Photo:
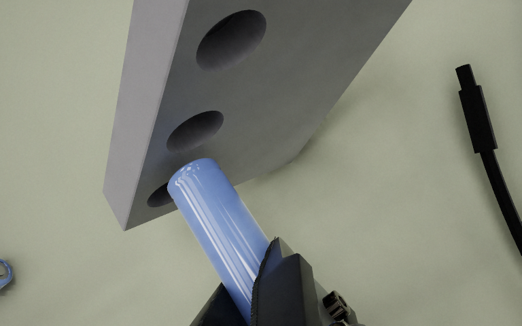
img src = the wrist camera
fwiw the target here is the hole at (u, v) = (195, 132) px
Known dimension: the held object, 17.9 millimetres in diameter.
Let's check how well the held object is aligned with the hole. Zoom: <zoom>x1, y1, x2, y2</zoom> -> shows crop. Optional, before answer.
<zoom>40, 0, 330, 290</zoom>
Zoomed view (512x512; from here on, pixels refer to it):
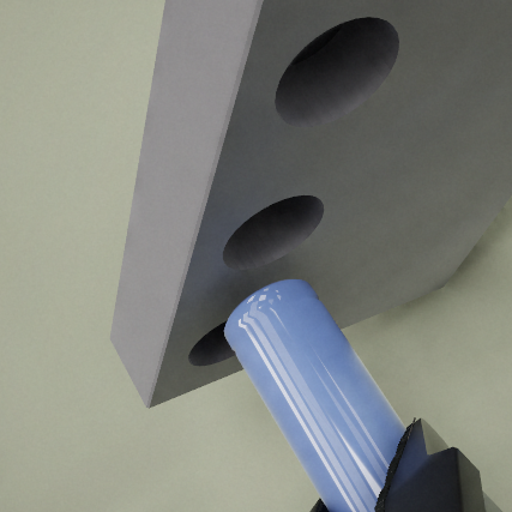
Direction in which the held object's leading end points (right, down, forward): [-0.54, -0.76, 0.37]
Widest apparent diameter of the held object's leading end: 100 px
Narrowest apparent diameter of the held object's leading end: 43 px
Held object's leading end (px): (266, 307)
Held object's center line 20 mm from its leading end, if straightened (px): (322, 399)
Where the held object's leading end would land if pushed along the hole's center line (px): (251, 283)
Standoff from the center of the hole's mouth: 6 mm
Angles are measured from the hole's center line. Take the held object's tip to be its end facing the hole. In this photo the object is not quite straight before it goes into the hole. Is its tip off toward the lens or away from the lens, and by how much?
Away from the lens, 4°
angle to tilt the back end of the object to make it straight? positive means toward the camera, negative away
-4°
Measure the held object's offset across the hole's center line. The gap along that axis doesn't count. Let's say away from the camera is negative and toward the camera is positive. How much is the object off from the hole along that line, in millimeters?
-13 mm
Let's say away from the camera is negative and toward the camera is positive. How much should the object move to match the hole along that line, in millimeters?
+13 mm
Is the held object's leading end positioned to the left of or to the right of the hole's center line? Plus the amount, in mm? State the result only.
8 mm left
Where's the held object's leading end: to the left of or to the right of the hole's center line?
Left
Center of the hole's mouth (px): (274, 233)
